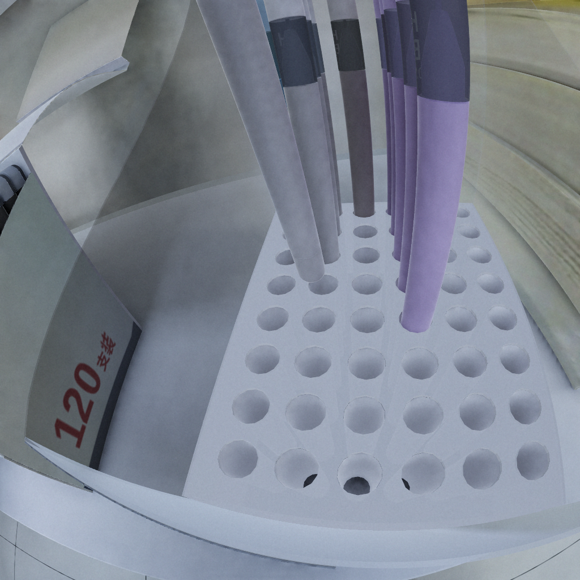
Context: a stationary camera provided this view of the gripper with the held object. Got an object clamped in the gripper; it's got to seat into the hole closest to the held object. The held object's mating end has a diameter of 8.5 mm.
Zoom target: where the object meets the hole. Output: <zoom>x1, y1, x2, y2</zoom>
<zoom>250, 180, 390, 320</zoom>
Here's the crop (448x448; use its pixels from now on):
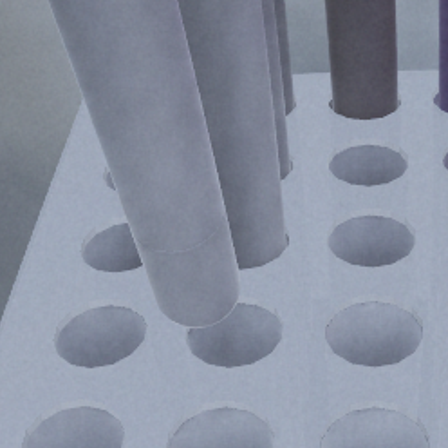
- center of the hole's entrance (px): (234, 330)
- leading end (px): (200, 296)
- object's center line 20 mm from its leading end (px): (161, 162)
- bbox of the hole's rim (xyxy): [186, 296, 283, 367]
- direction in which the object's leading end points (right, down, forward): [0.22, 0.51, 0.83]
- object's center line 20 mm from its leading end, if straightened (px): (168, 127)
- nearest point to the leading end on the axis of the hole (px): (231, 315)
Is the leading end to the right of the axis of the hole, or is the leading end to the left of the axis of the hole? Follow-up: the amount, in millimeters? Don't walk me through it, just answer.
2.8 mm left
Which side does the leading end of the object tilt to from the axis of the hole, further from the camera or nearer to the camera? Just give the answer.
further
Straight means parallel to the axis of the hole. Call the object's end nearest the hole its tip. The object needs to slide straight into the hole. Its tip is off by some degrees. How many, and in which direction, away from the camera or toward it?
12 degrees, away from the camera.
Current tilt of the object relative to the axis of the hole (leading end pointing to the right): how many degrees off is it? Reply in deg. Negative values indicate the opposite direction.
+3
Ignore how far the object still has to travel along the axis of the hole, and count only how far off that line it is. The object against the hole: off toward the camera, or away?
away
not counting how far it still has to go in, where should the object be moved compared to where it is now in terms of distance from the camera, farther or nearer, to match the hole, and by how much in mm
nearer, 3.4 mm
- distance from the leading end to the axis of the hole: 4.4 mm
